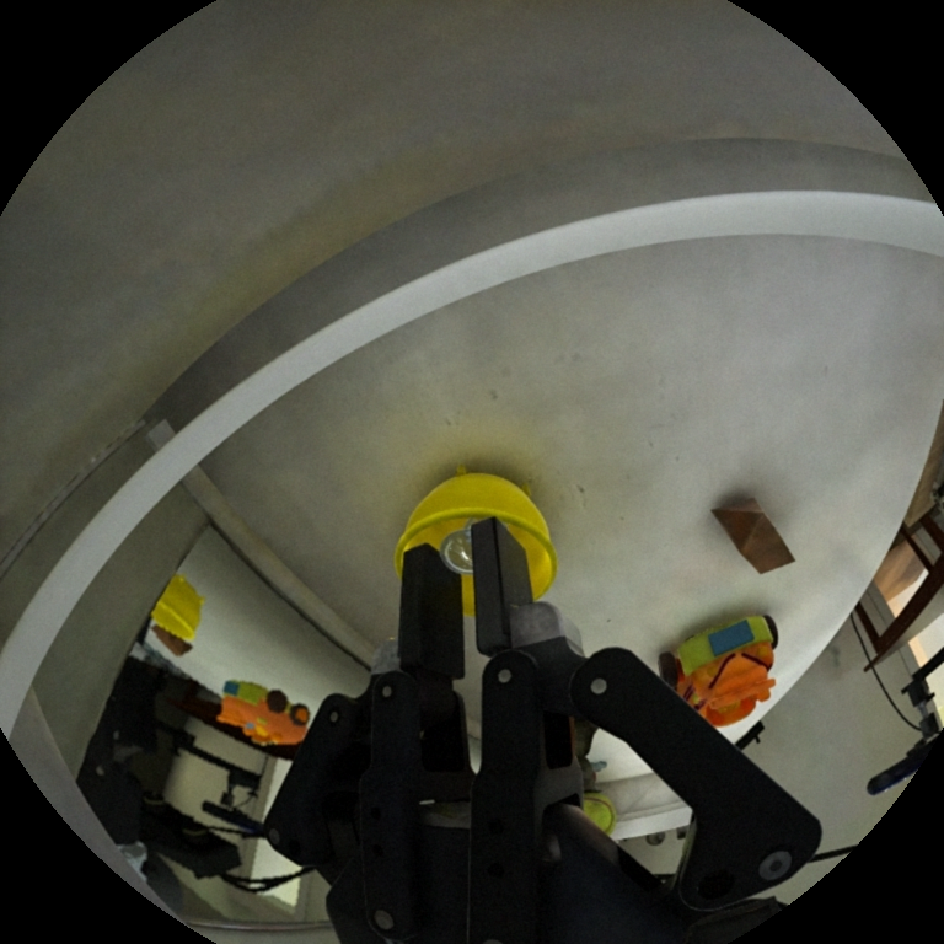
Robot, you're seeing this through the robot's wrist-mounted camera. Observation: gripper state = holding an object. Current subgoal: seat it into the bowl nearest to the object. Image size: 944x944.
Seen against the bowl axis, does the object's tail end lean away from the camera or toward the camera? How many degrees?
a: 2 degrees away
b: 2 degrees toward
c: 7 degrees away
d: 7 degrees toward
c

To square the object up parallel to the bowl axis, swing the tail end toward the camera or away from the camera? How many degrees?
toward, 7 degrees

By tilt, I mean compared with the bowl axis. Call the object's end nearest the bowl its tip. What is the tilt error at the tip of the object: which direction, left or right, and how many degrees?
Left, 4°

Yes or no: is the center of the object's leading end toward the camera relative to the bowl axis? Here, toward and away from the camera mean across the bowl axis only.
yes

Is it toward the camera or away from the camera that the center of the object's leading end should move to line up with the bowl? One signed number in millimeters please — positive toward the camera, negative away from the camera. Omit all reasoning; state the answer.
-19.7
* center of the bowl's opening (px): (475, 574)
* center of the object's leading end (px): (471, 543)
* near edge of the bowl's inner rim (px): (479, 519)
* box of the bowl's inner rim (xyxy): [401, 519, 551, 614]
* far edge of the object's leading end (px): (470, 560)
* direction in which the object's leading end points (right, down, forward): [-0.02, -0.67, 0.74]
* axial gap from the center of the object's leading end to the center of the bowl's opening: 3.4 mm
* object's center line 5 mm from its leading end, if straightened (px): (471, 555)
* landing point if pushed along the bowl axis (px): (472, 535)
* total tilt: 8 degrees
